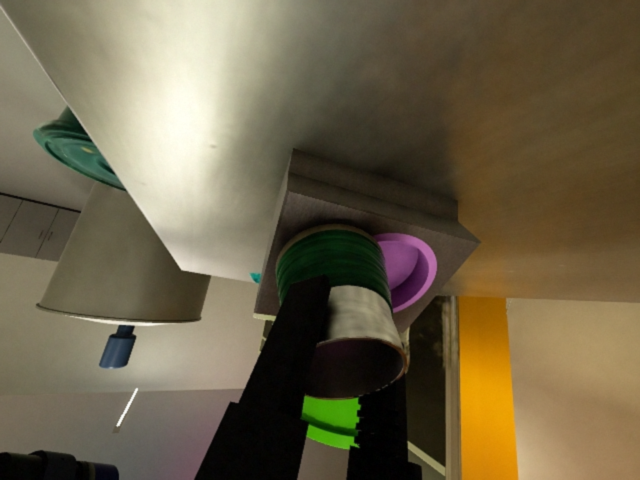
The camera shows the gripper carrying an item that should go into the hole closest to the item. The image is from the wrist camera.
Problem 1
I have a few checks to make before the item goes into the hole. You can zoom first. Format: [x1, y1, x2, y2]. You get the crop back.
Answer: [110, 100, 470, 460]
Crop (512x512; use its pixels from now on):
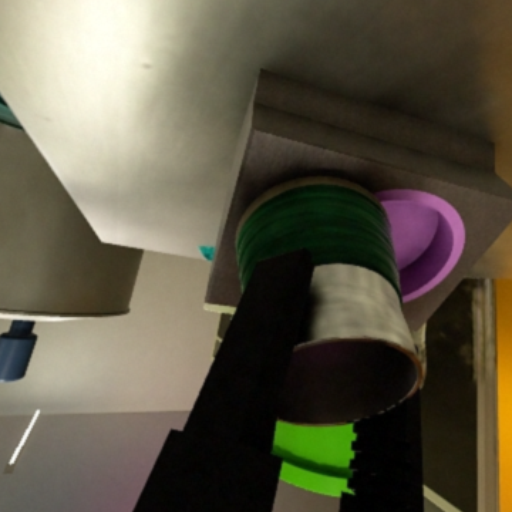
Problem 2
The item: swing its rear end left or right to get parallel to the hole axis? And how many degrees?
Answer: Right, 1°
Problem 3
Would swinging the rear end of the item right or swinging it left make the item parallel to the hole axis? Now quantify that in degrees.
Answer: Right, 1°
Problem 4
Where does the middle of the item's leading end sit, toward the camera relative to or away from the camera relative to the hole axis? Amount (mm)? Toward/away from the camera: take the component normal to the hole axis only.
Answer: Toward, 25.0 mm
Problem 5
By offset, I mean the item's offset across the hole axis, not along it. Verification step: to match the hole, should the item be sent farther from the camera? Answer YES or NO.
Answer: YES
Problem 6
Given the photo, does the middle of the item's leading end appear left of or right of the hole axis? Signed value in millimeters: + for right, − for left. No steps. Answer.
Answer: -24.5
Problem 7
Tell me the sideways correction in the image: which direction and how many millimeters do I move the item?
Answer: Right, 24.5 mm
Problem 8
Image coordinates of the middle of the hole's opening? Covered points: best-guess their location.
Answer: (382, 258)
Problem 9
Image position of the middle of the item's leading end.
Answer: (313, 241)
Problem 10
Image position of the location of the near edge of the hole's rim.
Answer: (370, 204)
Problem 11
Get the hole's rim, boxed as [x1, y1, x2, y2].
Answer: [313, 200, 453, 303]
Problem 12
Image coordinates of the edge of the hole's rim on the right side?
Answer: (453, 238)
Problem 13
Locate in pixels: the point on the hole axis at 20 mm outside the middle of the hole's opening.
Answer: (398, 296)
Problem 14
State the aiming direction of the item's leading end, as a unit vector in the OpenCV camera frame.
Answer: [-0.07, -0.57, 0.82]
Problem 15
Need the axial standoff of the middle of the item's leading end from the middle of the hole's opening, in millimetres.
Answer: 5.1 mm
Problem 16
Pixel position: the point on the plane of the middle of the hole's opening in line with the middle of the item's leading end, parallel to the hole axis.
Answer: (311, 232)
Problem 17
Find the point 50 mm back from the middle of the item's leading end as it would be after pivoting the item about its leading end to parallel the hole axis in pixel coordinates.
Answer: (337, 374)
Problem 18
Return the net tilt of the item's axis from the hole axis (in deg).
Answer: 1°
